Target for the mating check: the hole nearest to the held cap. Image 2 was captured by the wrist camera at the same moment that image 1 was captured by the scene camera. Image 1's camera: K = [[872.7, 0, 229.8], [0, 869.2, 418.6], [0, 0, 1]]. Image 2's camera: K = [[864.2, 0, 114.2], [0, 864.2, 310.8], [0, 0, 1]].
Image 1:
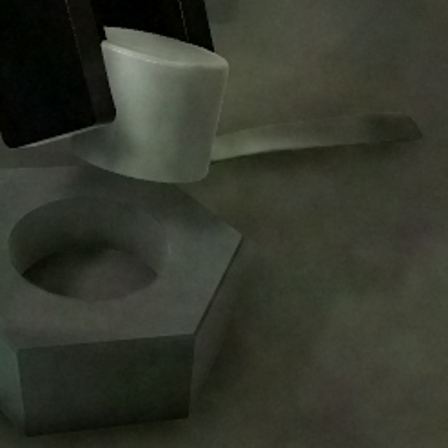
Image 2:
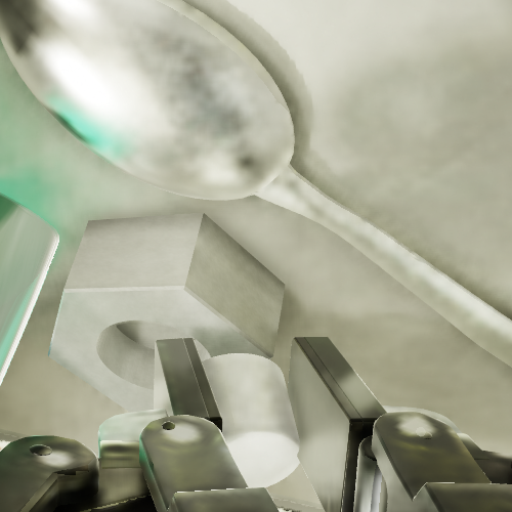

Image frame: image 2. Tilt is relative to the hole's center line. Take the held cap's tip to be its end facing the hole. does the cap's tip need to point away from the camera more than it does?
no
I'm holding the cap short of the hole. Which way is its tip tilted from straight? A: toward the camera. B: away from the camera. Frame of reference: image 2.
B
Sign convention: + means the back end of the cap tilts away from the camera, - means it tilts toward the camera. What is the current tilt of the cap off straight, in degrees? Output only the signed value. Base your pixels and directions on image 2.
-6
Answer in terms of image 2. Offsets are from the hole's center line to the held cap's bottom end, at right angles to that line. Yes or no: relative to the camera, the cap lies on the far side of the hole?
No
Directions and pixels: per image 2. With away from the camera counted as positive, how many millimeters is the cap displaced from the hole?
-4.7 mm
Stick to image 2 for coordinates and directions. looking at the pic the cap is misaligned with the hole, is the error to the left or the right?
to the right
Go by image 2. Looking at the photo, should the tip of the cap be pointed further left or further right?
It should be pointed further right.
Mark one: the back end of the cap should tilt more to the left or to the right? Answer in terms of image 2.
left
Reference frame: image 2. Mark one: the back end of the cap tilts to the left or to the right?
right
